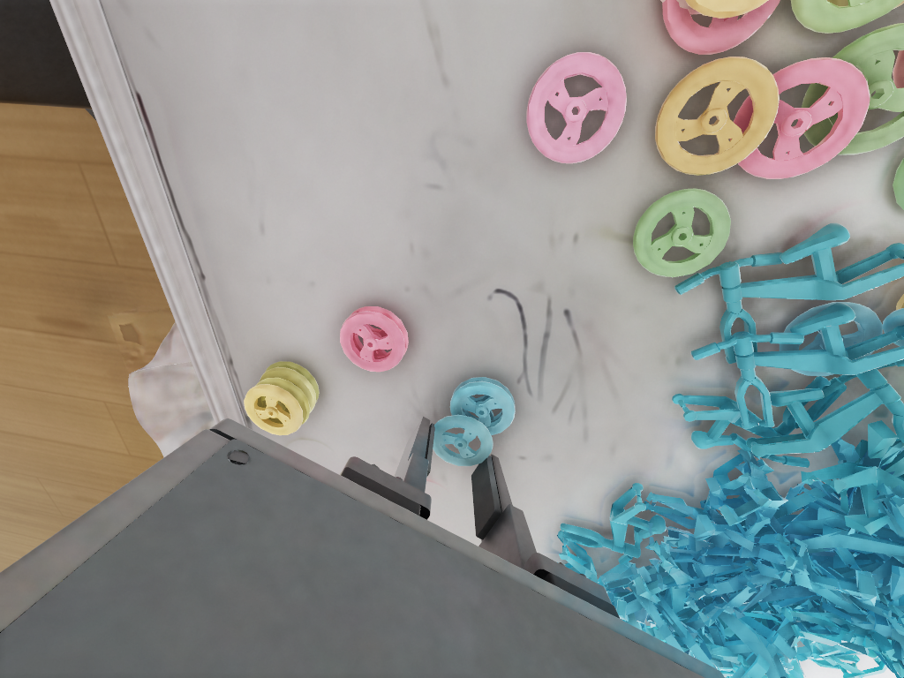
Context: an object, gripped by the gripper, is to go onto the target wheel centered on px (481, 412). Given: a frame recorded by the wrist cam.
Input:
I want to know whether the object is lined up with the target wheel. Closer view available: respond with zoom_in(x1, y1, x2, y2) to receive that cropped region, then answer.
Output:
zoom_in(410, 350, 580, 520)
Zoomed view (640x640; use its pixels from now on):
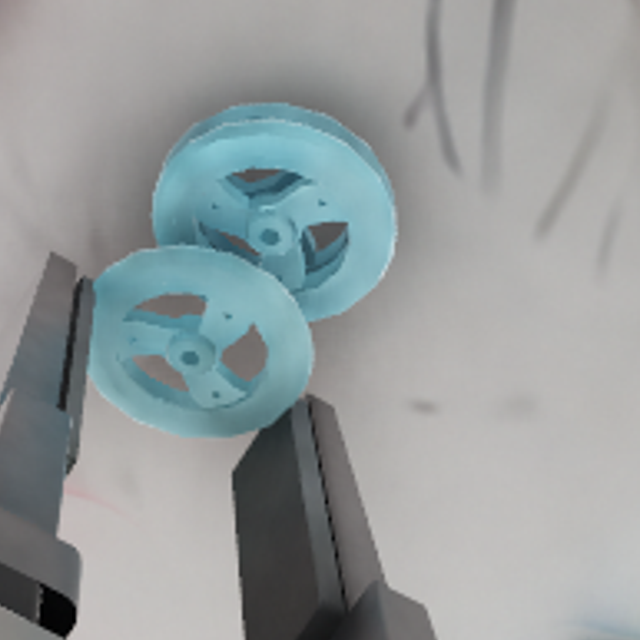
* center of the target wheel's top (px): [270, 237]
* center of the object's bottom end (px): [195, 331]
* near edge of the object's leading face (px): [212, 242]
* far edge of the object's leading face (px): [180, 413]
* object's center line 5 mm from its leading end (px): [190, 358]
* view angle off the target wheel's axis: 39°
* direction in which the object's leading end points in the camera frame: [0.17, -0.47, 0.87]
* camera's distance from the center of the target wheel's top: 17.9 cm
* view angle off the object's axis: 44°
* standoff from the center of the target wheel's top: 1.4 mm
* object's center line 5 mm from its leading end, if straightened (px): [189, 358]
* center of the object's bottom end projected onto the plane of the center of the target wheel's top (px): [197, 323]
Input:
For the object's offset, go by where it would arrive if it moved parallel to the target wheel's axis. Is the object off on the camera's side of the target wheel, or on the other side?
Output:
the other side
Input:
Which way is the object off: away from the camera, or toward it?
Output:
away
